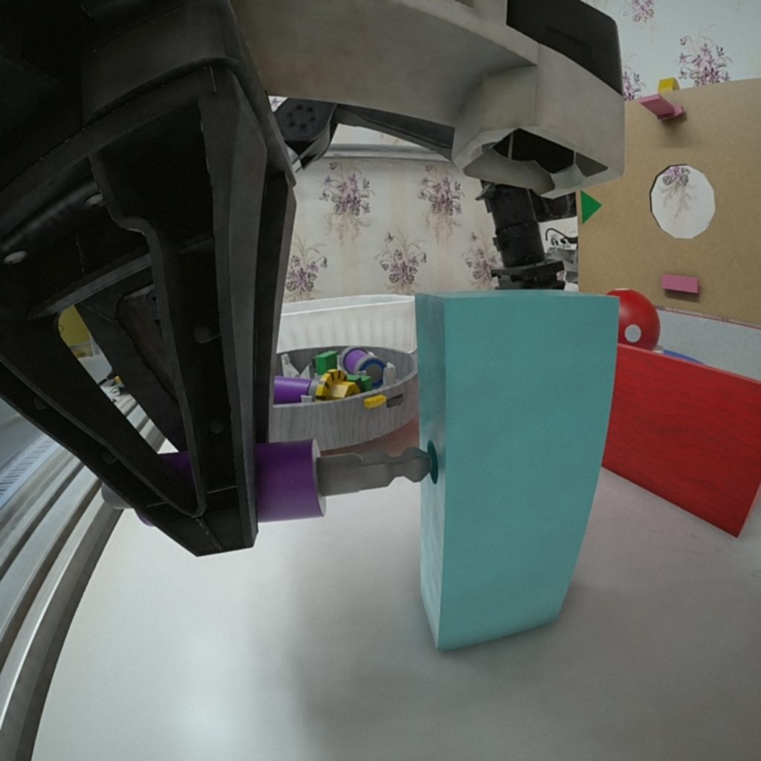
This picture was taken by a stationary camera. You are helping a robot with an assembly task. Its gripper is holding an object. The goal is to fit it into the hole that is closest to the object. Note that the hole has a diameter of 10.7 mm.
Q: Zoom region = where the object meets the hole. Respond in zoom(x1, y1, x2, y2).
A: zoom(290, 380, 510, 600)
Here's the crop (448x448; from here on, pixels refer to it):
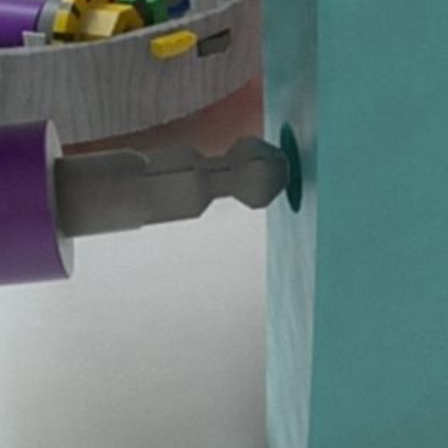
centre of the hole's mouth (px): (290, 167)
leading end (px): (286, 166)
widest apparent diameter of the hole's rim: 94 px
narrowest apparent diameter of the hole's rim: 20 px
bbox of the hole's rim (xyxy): [279, 120, 302, 213]
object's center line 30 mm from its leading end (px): (16, 203)
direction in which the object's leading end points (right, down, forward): [0.99, -0.13, 0.08]
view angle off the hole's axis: 78 deg
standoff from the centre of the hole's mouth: 0.8 mm
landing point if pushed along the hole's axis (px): (293, 165)
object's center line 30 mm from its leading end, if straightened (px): (13, 194)
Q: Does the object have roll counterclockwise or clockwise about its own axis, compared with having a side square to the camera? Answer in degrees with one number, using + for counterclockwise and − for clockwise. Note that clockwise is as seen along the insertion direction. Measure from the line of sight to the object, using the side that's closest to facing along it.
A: -28
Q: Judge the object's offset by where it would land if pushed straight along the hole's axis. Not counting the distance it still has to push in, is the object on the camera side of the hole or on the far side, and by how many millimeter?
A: On the camera side, 1.5 mm.
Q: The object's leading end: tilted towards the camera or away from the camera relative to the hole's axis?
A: towards
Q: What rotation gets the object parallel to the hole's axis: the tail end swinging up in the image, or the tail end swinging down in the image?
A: up
